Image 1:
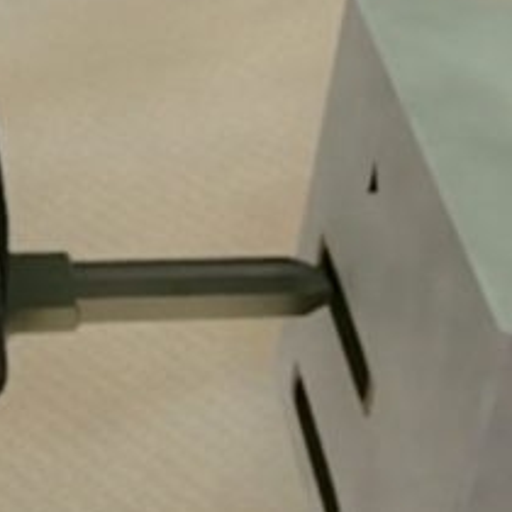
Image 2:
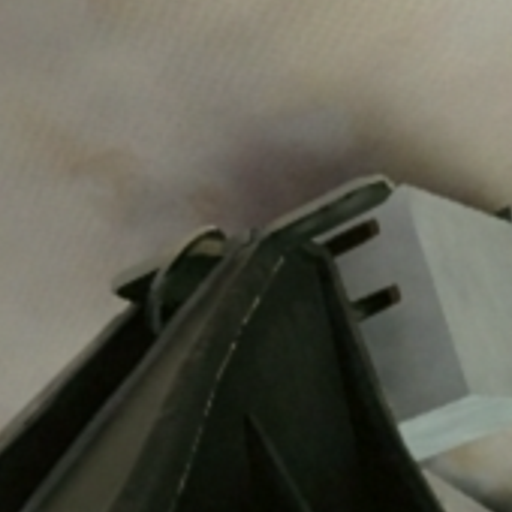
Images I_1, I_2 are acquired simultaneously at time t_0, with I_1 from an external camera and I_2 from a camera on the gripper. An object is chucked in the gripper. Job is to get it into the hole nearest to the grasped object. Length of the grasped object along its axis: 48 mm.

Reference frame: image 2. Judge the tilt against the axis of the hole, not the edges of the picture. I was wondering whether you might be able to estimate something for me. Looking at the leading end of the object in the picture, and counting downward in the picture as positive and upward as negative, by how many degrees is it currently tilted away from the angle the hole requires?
+6°
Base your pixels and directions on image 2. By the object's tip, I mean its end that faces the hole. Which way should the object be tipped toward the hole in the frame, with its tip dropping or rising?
rising
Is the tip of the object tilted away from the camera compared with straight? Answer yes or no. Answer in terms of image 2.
no
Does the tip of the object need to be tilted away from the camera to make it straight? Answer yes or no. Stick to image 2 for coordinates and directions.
yes
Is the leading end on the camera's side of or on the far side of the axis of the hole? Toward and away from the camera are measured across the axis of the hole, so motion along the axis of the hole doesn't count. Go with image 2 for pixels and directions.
camera's side
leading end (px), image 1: (327, 284)
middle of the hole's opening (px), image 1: (343, 321)
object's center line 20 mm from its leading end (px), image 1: (47, 291)
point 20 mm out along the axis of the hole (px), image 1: (64, 304)
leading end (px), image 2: (357, 319)
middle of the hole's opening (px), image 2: (345, 317)
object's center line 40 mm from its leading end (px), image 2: (184, 262)
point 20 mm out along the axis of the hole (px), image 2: (270, 306)
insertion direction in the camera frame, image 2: [0.55, 0.18, 0.81]
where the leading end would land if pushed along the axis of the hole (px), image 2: (360, 319)
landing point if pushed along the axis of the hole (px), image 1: (340, 285)
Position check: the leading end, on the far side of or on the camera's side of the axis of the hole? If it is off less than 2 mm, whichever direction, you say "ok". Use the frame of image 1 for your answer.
ok
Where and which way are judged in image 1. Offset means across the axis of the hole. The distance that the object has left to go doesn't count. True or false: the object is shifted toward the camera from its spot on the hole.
False
